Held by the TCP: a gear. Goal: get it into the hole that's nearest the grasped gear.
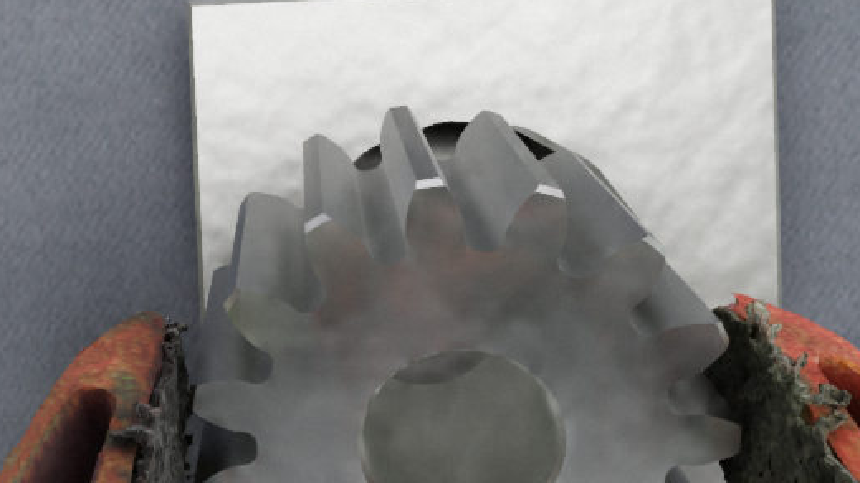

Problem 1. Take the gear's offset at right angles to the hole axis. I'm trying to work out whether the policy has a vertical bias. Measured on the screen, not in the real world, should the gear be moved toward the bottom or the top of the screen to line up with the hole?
Bottom
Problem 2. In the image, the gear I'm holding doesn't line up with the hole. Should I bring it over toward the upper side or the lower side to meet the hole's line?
lower
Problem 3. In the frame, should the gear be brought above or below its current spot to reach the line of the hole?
Below
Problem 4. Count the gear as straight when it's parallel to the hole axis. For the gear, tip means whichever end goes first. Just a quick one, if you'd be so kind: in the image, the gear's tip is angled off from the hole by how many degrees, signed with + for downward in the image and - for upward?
-11°
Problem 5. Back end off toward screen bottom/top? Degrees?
Toward screen bottom, 11°
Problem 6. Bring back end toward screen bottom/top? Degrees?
Toward screen top, 11°
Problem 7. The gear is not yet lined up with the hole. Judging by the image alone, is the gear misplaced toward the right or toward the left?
Toward the left
